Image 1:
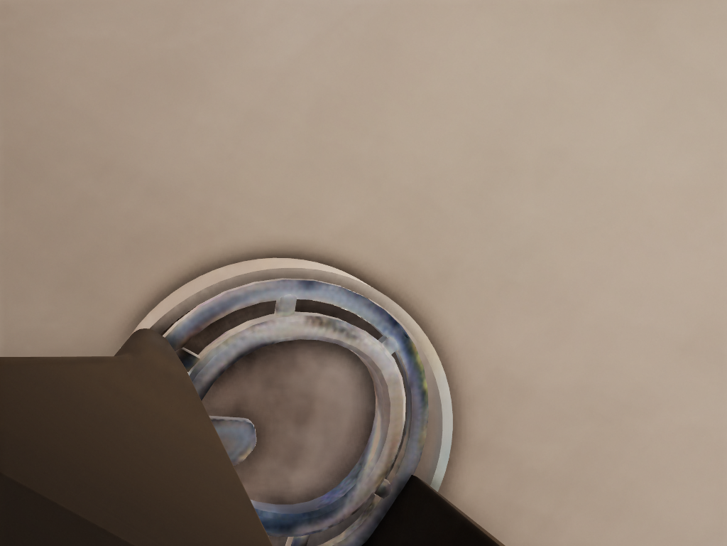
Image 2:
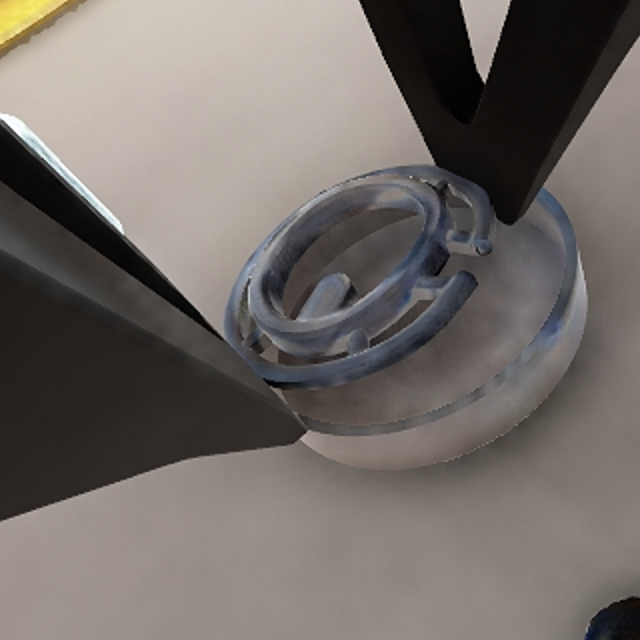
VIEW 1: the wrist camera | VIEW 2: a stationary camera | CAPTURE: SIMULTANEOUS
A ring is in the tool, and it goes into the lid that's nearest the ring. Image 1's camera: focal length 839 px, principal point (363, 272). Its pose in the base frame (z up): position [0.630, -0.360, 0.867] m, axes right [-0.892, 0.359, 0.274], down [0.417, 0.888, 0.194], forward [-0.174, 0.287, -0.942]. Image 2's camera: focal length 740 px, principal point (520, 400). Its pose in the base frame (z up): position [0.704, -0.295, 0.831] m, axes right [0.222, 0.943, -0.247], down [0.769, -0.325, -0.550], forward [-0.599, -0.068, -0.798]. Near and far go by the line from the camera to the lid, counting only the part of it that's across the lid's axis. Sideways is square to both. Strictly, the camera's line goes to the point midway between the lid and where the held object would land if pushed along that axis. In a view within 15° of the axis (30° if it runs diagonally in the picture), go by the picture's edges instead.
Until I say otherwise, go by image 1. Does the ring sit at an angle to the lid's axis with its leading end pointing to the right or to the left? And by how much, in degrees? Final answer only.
Left, 5°
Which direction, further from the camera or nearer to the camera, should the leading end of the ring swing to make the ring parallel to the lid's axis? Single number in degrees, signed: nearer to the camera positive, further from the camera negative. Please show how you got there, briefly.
If it were straight, the ring would be seen about 24° from end-on
It's seen about 21° from end-on
Its back end leans 24 - 21 = 3° nearer to the camera, so its leading end points further from the camera
Final answer: 3
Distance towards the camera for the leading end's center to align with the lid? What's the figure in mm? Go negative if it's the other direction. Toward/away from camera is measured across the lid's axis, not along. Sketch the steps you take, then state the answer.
Image 1: leading end at (282, 431), lid at (284, 444)
Image 2: leading end at (364, 270), lid at (402, 283)
Let g be the gap along the axis, d the offset away from image 1's camera, and s the offset to the right in image 1
s ≈ 0.5 mm
In image 1 it looks -1.6 mm out along the axis: 0.42 g + 0.91 d = -1.6
In image 2 it looks 3.7 mm out along the axis: 0.76 g - 0.13 d + 0.64 s = 3.7
Solving: g = 3.8 mm, d = -3.5 mm
Final answer: -3.5
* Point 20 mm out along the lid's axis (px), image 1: (318, 515)
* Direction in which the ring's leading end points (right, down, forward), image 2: [0.33, 0.60, 0.73]
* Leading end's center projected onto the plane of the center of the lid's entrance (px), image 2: (376, 289)
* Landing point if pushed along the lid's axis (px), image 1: (277, 420)
